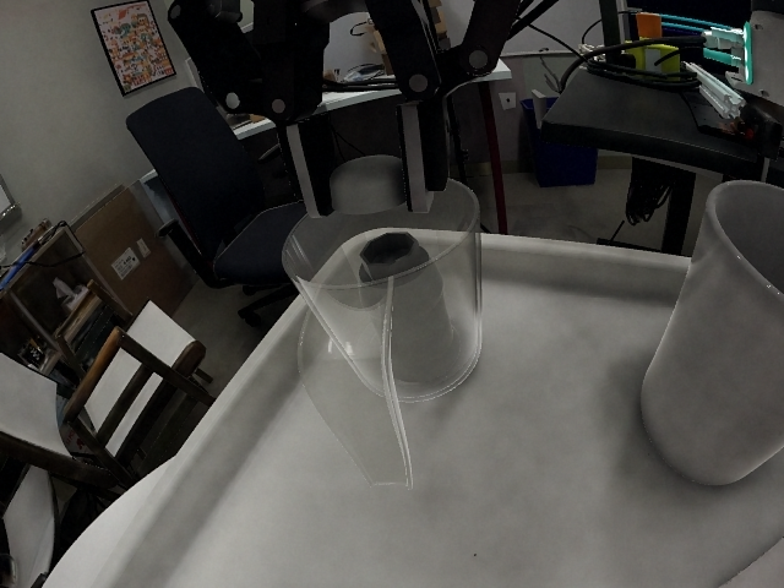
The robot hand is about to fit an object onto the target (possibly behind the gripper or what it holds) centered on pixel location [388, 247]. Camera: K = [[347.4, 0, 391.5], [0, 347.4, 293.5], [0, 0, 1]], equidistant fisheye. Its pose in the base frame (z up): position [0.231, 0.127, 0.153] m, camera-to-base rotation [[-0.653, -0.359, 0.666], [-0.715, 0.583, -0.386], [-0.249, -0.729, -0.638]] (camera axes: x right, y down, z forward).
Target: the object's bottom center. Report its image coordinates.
(372, 195)
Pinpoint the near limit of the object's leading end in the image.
(377, 212)
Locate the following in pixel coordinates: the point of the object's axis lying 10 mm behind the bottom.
(367, 170)
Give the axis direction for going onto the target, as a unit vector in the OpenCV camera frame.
[0.25, 0.73, 0.64]
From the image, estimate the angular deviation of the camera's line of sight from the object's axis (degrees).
68.2°
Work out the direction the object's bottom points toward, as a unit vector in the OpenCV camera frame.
[0.14, 0.77, 0.62]
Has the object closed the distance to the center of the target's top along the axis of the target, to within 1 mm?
no
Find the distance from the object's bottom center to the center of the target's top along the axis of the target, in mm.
25 mm
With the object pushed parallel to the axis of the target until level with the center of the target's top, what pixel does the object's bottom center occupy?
(389, 250)
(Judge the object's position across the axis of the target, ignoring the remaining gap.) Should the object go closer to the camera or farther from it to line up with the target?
Farther
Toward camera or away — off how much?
2 mm toward the camera.
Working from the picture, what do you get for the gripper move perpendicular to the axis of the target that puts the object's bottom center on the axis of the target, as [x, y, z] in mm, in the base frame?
[1.8, -0.8, 0.0]
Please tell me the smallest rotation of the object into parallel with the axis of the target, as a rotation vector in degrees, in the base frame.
[-6, 2, 0]
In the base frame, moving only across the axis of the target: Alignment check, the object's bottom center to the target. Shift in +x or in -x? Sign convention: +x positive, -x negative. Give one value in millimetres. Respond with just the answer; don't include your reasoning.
2
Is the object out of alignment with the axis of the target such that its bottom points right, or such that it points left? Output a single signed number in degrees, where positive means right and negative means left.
-6.5
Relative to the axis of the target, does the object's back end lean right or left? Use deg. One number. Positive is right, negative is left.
6.5
